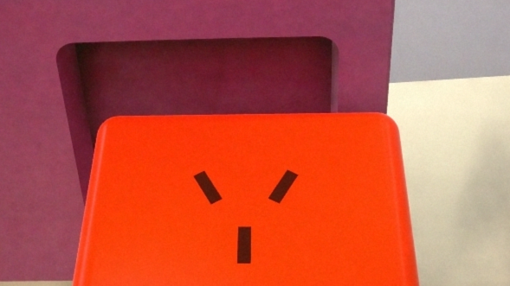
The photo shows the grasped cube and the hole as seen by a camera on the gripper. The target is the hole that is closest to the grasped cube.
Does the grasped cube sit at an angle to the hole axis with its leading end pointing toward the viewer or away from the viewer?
Toward
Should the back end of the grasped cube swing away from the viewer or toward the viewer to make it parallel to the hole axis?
Toward
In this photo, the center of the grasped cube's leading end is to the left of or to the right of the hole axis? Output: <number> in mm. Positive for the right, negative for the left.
11.3
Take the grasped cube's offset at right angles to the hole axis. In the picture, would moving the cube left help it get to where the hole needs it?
Yes
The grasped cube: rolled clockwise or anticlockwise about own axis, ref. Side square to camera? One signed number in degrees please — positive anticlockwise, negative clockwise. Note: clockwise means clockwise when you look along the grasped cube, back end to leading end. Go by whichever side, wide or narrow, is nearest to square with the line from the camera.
2
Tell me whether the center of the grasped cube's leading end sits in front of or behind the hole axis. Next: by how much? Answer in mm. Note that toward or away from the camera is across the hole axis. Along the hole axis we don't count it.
2.6 mm behind
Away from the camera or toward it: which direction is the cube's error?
Away from the camera.
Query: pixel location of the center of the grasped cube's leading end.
x=252, y=186
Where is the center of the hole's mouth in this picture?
x=205, y=152
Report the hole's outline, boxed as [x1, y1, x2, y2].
[52, 35, 340, 250]
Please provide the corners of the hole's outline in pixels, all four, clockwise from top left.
x=52, y=42, x=340, y=35, x=333, y=244, x=92, y=250
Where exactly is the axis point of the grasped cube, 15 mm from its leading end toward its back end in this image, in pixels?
x=251, y=244
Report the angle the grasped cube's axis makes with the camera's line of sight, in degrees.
57
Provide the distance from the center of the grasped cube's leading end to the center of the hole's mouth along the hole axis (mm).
8.6
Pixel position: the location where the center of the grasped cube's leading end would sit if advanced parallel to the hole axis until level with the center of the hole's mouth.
x=252, y=163
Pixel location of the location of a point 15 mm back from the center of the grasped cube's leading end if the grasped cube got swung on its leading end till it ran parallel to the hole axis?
x=252, y=231
